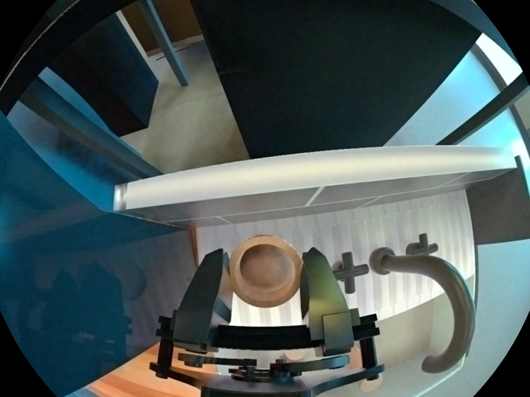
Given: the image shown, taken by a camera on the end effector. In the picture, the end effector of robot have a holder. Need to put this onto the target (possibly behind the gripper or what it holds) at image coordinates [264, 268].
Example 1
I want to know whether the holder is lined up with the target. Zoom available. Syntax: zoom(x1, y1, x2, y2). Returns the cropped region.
zoom(210, 220, 330, 340)
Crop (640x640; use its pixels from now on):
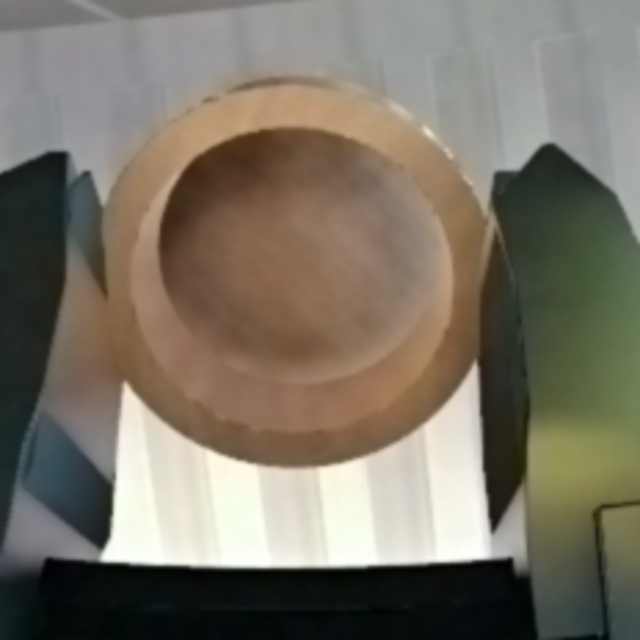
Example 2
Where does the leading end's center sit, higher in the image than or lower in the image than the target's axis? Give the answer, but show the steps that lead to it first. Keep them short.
Leading end at (298, 252), target at (290, 259)
Gap along the axis ≈ 4.7 mm
Pushed straight on, it lands at (299, 247)
Its miss has a component of 12.3 px up in the image
Scale that way ≈ 8.24 px/mm
Offset = 12.3 / 8.24 = 1.5 mm
Answer: higher
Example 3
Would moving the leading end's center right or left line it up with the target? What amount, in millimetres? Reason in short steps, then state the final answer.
Leading end at (298, 252), target at (290, 259)
Gap along the axis ≈ 4.7 mm
Pushed straight on, it lands at (299, 247)
Its miss has a component of 8.9 px right
Scale that way ≈ 8.47 px/mm
Offset = 8.9 / 8.47 = 1.1 mm
Answer: 1.1 mm left
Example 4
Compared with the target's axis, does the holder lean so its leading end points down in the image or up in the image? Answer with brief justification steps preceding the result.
Leading end at (298, 252)
10 mm back along its center line: (293, 273)
If it were straight, that would be at (294, 263)
The difference has a component of 9.3 px down in the image
At about 9.29 px/mm, that's 9.3 / 9.29 = 1.0 mm
Its tail end leans asin(1.0 / 10) = 6° that way, so its leading end points up in the image
Answer: up
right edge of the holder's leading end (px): (478, 249)
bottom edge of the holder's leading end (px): (299, 416)
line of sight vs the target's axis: 8 deg
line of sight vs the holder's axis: 13 deg
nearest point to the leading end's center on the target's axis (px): (289, 265)
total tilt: 6 deg
